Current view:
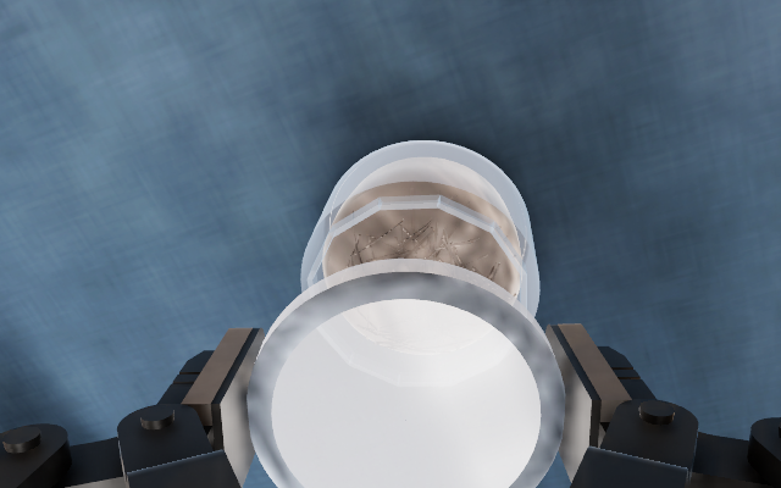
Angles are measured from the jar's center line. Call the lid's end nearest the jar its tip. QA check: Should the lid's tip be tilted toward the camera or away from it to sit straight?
The tip should be tilted 8° toward the camera.
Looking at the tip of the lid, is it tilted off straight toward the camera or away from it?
Away
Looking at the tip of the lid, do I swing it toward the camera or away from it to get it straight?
Toward
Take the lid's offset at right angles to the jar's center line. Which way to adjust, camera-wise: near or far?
Far.
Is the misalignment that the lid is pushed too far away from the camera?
No
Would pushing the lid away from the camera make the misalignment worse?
No
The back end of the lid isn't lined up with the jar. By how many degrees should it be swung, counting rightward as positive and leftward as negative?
-4°
